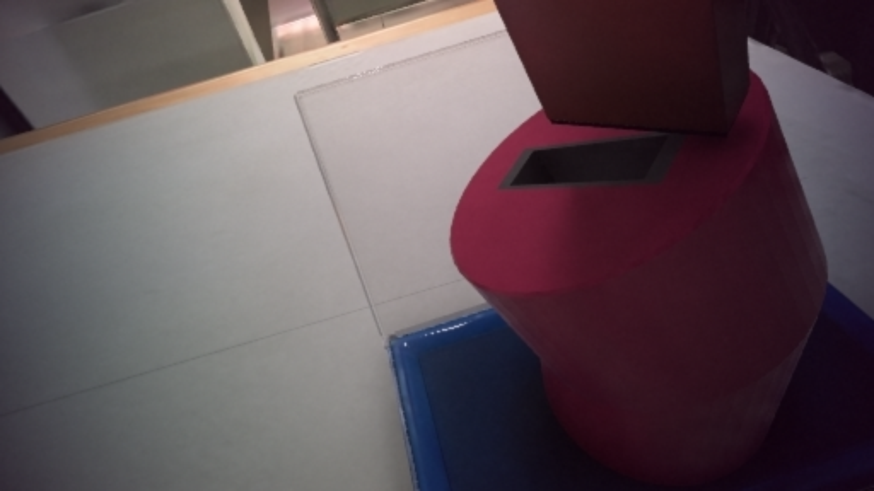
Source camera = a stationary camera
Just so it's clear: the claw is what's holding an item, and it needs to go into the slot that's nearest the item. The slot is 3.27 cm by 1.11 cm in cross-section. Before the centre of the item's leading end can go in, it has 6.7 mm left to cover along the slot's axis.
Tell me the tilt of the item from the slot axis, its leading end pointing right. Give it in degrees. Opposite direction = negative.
-7
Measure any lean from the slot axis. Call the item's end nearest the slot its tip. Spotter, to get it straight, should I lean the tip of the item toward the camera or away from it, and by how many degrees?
Toward the camera, 13°
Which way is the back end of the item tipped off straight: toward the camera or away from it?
The back end is tipped toward the camera.
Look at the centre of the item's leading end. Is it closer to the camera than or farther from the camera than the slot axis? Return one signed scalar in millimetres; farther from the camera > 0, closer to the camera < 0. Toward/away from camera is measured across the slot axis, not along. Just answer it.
-5.4
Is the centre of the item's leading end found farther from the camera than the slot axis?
No
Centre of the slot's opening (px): (580, 162)
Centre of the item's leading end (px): (640, 109)
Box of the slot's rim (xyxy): [509, 134, 669, 185]
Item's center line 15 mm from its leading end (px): (620, 39)
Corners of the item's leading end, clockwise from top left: (572, 86), (751, 90), (728, 139), (549, 125)
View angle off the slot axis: 58 degrees
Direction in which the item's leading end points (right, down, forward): [0.48, 0.54, 0.69]
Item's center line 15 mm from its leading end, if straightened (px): (602, 38)
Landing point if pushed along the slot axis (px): (654, 137)
